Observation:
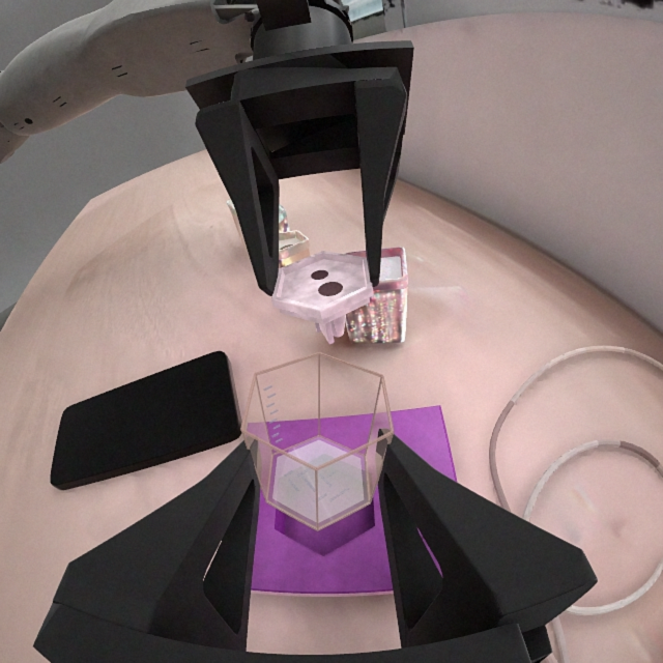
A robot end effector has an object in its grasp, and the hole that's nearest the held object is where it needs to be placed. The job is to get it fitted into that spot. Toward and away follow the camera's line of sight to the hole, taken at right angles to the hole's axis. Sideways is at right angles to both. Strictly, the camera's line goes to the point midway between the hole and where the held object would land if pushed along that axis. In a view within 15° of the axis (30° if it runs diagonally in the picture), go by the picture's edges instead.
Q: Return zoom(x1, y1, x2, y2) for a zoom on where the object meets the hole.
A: zoom(140, 360, 420, 640)
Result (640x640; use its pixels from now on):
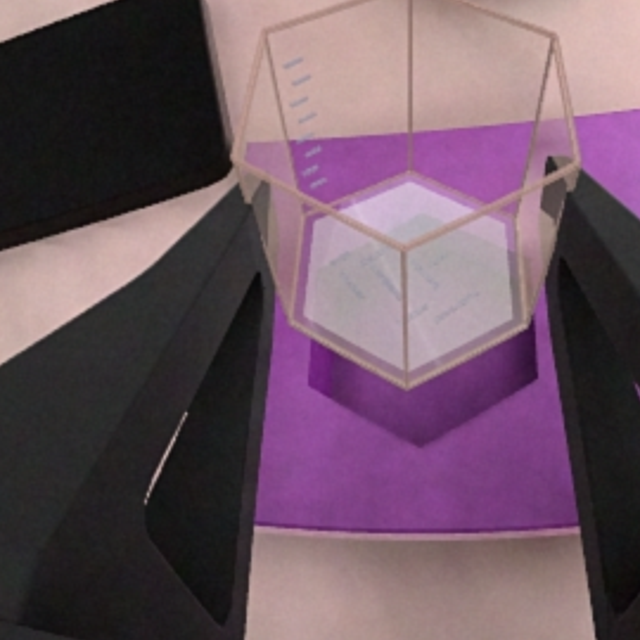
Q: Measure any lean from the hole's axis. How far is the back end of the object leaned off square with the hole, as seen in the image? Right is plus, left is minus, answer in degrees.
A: 13°
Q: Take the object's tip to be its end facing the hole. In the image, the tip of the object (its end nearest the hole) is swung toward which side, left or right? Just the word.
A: left
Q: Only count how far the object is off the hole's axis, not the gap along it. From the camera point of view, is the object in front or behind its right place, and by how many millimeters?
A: Behind, 4.7 mm
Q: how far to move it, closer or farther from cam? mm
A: closer, 4.7 mm
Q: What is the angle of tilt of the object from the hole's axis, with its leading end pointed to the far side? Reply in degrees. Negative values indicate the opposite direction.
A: -4
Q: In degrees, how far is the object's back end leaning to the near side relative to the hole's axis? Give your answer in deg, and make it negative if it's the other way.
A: -4
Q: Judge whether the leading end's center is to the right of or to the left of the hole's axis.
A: right
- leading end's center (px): (409, 273)
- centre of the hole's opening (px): (420, 324)
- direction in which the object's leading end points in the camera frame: [-0.02, 0.83, 0.55]
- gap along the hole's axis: 11.9 mm
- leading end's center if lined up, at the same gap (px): (408, 301)
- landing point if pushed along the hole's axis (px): (421, 297)
